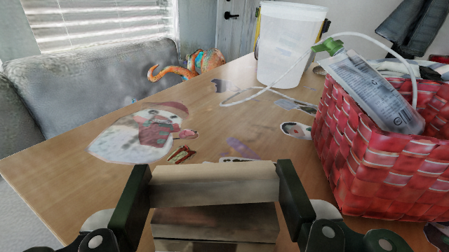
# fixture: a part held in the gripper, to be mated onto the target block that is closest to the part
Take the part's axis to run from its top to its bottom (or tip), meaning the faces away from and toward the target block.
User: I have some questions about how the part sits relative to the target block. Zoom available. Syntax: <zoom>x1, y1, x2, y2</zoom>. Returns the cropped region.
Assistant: <zoom>70, 32, 290, 252</zoom>
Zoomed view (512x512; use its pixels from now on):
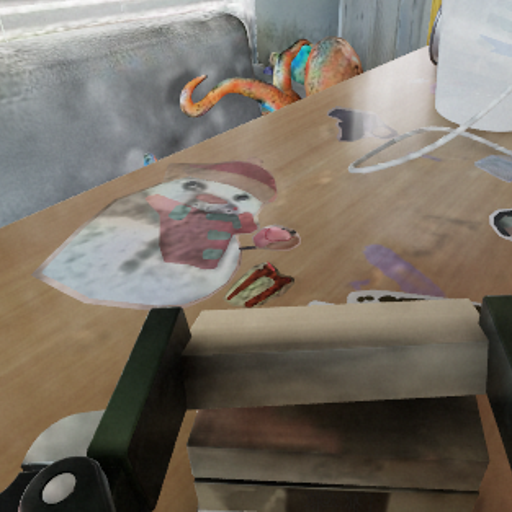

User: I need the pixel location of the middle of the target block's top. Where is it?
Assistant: (341, 409)

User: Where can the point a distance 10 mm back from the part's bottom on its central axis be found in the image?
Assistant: (337, 340)

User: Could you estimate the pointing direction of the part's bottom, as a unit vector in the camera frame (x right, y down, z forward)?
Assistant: [0.03, 0.97, 0.25]

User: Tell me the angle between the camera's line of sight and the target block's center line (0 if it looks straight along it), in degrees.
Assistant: 34

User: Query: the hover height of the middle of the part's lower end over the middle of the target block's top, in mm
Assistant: 8.8

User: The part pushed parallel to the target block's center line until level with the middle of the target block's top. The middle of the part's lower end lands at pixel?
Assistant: (337, 395)

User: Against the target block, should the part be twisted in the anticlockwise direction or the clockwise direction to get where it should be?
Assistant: clockwise

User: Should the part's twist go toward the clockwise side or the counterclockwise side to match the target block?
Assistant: clockwise

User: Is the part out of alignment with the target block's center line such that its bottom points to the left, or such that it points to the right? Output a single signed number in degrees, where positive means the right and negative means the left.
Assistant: 6

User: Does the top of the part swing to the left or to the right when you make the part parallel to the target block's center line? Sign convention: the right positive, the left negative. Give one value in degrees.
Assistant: 6

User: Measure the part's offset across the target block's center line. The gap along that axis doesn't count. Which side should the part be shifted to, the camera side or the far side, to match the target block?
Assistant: The camera side, 4.3 mm.

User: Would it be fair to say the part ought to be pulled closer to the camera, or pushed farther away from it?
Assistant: pulled

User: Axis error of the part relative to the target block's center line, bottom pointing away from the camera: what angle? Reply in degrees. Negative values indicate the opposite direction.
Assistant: -20

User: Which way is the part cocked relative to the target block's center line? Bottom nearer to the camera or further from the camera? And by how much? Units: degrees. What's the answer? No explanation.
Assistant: 20° nearer
